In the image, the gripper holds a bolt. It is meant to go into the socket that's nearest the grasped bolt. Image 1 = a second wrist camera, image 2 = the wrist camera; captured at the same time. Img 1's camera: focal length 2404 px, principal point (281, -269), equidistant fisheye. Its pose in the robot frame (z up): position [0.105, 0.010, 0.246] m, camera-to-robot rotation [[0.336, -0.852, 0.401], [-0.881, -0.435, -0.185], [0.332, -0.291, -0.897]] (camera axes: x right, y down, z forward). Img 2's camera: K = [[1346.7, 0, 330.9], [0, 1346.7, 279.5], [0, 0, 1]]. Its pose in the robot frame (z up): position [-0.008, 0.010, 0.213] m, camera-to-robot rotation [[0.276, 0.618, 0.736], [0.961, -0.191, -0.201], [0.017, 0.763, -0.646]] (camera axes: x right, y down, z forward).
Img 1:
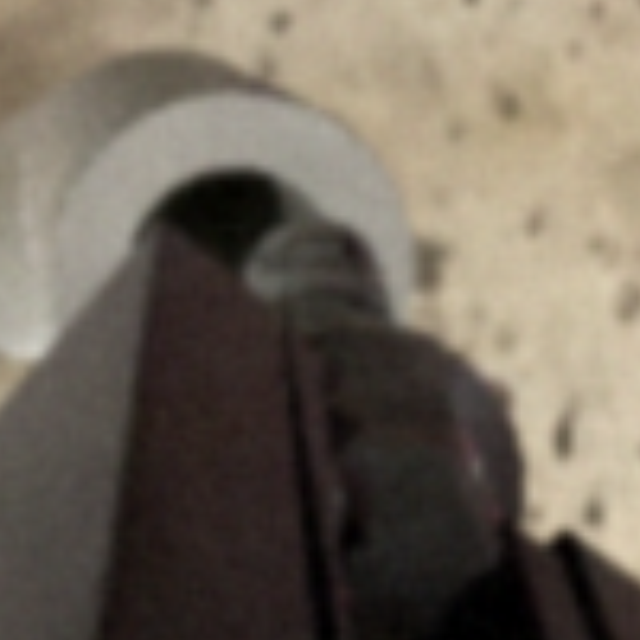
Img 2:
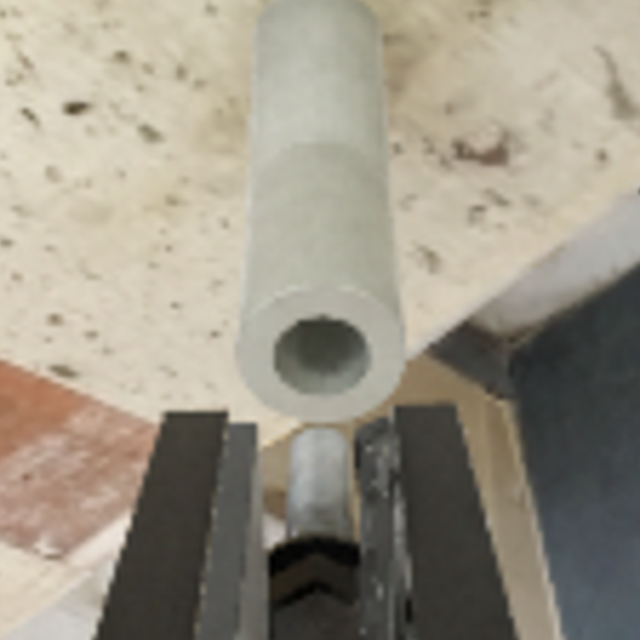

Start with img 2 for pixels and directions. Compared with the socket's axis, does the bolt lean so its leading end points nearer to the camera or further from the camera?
further
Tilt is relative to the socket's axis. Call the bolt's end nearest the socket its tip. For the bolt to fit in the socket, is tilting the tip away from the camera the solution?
No
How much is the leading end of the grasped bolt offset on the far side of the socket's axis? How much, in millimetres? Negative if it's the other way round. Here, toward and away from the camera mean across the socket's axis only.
2.9
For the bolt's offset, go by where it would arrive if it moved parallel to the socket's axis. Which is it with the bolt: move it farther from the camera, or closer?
Move it closer to the camera, 2.9 mm.
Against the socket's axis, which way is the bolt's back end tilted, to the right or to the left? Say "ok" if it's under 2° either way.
ok
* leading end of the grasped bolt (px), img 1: (312, 283)
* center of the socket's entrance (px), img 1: (234, 274)
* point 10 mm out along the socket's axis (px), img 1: (257, 299)
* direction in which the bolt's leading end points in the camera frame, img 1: [-0.04, -0.07, 1.00]
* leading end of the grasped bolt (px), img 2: (320, 454)
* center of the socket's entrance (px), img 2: (321, 357)
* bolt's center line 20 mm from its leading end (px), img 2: (319, 541)
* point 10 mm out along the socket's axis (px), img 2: (322, 402)
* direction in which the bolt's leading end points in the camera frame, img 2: [0.00, -0.38, 0.93]
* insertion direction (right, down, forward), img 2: [-0.01, -0.54, 0.84]
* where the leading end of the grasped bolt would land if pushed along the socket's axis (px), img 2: (319, 374)
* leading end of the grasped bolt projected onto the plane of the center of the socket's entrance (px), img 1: (267, 241)
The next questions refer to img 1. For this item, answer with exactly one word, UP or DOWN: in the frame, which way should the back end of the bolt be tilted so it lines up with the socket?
UP
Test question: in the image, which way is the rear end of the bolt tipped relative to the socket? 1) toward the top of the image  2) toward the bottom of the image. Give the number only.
2
